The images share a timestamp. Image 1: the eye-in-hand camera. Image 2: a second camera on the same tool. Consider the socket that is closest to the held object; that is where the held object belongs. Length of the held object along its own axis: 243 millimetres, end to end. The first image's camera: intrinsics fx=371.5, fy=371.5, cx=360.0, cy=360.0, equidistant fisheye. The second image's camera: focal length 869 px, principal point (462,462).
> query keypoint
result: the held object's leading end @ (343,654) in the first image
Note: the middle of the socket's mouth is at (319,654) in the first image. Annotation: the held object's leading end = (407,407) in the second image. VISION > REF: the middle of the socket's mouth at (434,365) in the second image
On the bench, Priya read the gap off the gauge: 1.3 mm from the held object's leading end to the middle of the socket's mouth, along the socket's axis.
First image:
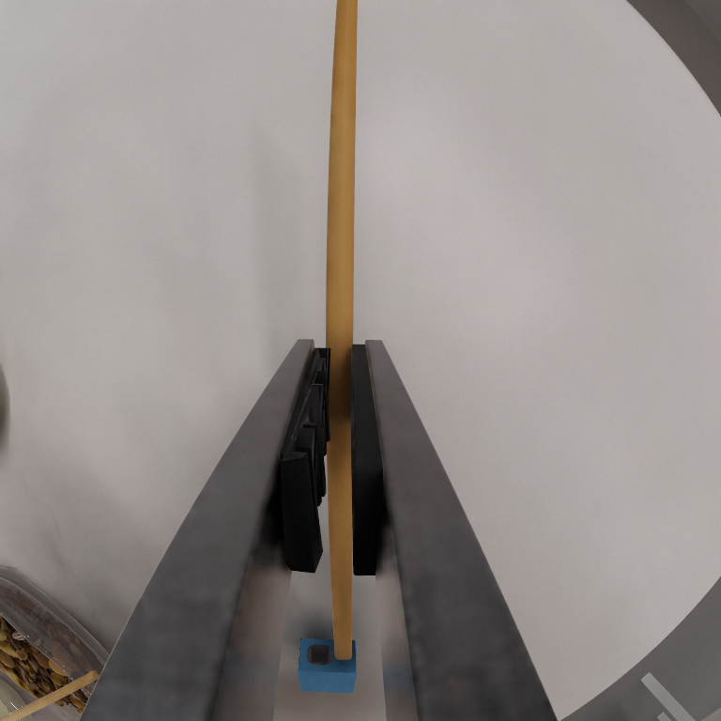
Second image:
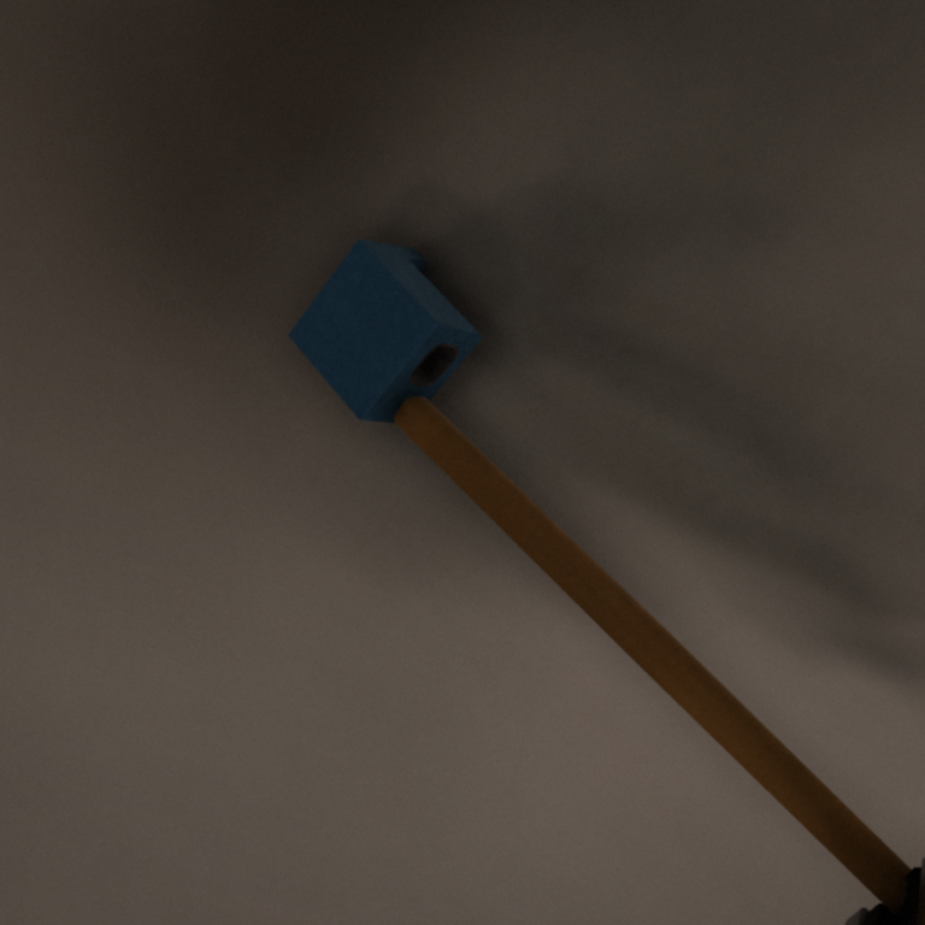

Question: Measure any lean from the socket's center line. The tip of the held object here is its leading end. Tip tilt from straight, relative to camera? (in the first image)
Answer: 2° toward the camera.
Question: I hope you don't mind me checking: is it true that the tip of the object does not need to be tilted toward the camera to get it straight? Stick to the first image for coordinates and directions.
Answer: Yes
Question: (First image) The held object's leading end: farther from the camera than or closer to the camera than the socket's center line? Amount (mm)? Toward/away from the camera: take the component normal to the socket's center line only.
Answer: 0.3 mm farther
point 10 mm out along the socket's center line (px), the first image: (319,643)
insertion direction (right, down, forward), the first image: [-0.08, 0.95, 0.29]
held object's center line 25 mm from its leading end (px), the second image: (497,495)
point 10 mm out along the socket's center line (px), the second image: (467,401)
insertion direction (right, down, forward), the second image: [-0.62, -0.71, 0.34]
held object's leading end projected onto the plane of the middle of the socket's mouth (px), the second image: (403,403)
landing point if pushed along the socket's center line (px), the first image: (343,655)
